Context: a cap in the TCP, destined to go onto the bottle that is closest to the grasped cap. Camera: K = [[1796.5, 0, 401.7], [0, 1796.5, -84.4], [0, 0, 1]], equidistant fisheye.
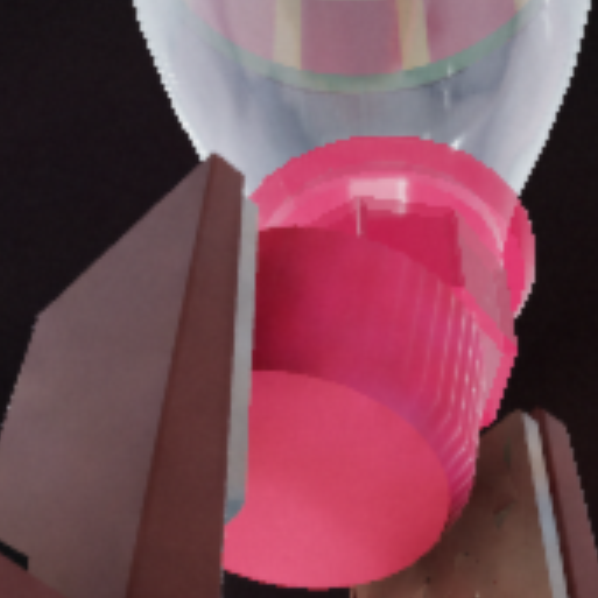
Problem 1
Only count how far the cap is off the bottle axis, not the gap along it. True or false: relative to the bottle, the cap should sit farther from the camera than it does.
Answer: True
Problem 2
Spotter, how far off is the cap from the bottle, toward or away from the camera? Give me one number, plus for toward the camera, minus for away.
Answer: +10 mm
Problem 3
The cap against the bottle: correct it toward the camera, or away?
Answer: away
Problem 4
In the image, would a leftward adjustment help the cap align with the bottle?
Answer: No
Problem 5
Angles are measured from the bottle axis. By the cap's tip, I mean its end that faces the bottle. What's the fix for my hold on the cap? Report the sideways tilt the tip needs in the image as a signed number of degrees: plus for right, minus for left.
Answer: -9.6°
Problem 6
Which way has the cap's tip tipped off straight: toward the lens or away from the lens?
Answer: Toward the lens, by 1.7°.
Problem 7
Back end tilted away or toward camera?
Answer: away
